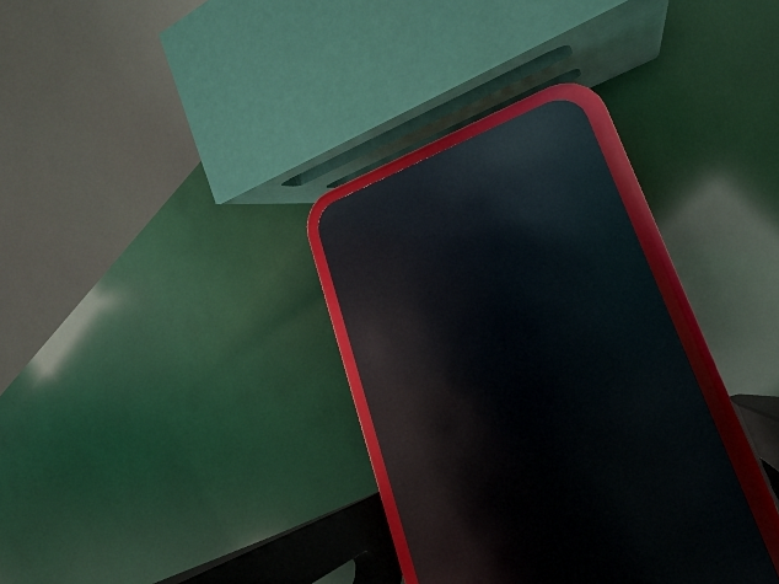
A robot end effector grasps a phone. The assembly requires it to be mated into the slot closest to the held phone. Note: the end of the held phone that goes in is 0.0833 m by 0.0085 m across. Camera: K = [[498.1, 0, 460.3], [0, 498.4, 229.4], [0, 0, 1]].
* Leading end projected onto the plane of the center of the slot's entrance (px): (425, 120)
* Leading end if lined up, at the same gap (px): (422, 148)
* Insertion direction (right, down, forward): [-0.34, -0.94, 0.06]
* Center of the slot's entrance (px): (414, 124)
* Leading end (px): (434, 144)
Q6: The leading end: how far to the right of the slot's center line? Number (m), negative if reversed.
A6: 0.0031
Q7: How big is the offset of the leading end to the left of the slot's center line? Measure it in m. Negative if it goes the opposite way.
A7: -0.0031
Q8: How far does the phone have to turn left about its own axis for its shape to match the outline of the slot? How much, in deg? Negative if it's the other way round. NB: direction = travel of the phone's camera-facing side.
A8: 2
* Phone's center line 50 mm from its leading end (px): (499, 333)
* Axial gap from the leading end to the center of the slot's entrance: 0.0067 m
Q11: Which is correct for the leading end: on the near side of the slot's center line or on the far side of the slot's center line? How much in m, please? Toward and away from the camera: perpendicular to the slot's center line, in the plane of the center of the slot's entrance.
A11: Near side, 0.0001 m
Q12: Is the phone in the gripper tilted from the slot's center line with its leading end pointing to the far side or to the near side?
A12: Far side
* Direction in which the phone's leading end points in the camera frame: [-0.32, -0.93, 0.19]
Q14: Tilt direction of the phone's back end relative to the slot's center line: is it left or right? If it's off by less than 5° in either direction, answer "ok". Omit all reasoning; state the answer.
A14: ok
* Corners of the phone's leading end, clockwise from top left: (310, 197), (567, 74), (571, 86), (327, 200)
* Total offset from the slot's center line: 0.0031 m
